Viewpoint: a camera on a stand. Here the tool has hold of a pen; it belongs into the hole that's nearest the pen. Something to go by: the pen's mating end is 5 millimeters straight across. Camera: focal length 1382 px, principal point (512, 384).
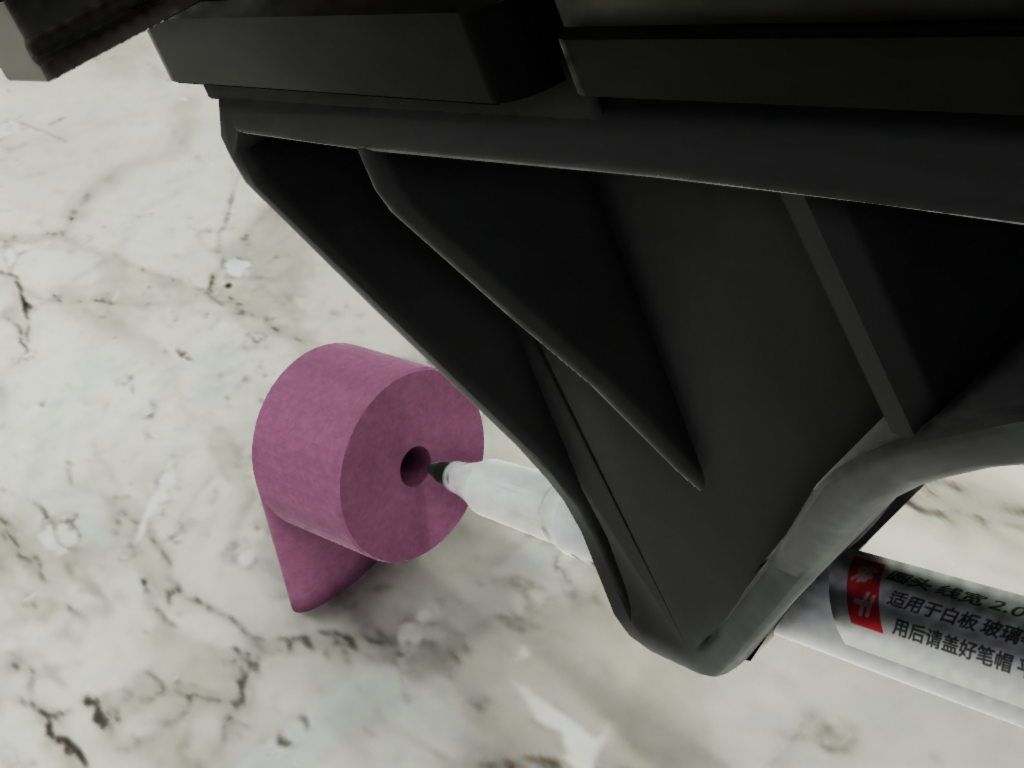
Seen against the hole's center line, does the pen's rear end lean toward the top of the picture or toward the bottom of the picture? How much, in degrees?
up, 1°

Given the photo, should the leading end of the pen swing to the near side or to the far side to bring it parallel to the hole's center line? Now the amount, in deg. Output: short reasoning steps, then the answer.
If it were straight, the pen would be seen about 47° from end-on
It's seen about 33° from end-on
Its rear end leans 47 - 33 = 14° to the near side, so its leading end points to the far side
Answer: near side, 14°
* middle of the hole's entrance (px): (415, 466)
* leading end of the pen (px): (429, 468)
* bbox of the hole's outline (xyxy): [400, 446, 430, 486]
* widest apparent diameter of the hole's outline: 42 px
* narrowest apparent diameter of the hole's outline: 29 px
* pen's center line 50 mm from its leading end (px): (649, 539)
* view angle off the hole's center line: 47°
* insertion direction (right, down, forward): [-0.73, -0.21, 0.65]
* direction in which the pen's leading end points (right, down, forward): [-0.57, -0.12, 0.82]
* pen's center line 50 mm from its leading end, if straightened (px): (710, 567)
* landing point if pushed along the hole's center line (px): (417, 463)
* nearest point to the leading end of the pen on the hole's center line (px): (428, 471)
